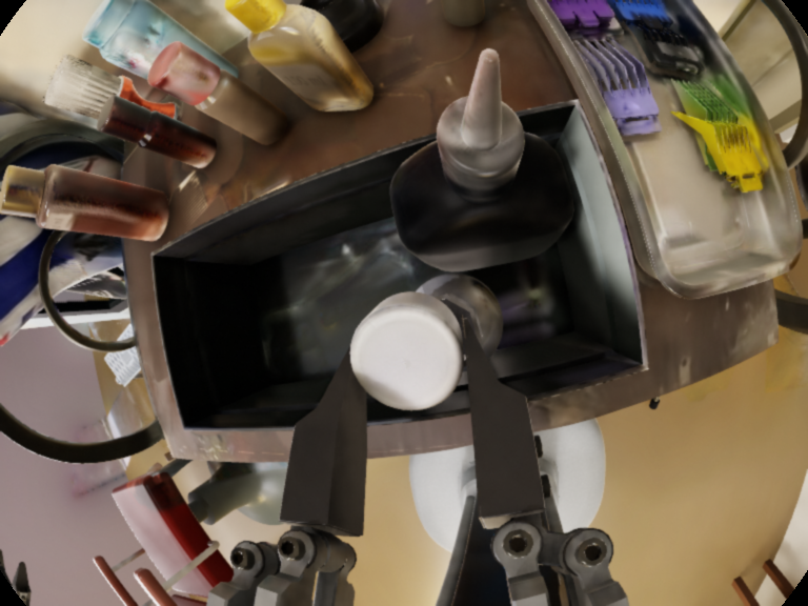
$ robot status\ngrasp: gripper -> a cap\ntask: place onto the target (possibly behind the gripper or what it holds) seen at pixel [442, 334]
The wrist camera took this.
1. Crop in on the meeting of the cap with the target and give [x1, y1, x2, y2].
[300, 190, 520, 410]
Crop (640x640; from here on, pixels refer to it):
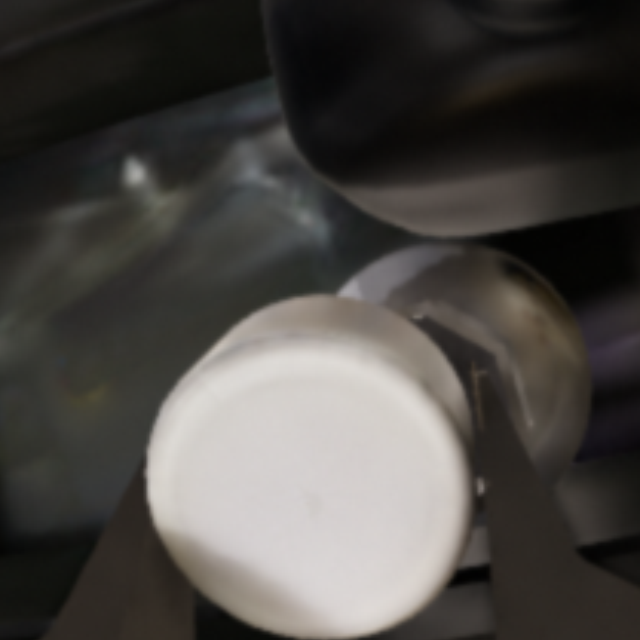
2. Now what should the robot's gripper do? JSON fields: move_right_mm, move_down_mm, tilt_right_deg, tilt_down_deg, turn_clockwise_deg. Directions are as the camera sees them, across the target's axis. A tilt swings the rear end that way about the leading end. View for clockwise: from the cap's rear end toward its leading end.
{"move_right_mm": 8.4, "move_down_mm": -1.0, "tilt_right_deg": -7, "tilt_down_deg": -11, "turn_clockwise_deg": 0}
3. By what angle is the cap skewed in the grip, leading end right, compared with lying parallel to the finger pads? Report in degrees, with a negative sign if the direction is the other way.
-0.9
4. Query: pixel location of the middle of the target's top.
[413, 420]
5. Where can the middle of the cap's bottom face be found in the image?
[331, 435]
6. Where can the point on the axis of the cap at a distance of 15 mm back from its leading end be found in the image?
[317, 487]
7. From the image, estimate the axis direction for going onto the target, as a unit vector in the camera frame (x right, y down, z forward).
[0.25, -0.04, 0.97]
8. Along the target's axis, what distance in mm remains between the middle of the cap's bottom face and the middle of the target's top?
Can't tell exactly when looking along the axis: probably 4 to 16 mm. A look from the side would settle it.
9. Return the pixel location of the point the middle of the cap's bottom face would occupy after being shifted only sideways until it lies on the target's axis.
[405, 428]
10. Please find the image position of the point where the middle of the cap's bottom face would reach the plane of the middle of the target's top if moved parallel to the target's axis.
[342, 427]
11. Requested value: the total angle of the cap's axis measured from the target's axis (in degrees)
13.3 degrees
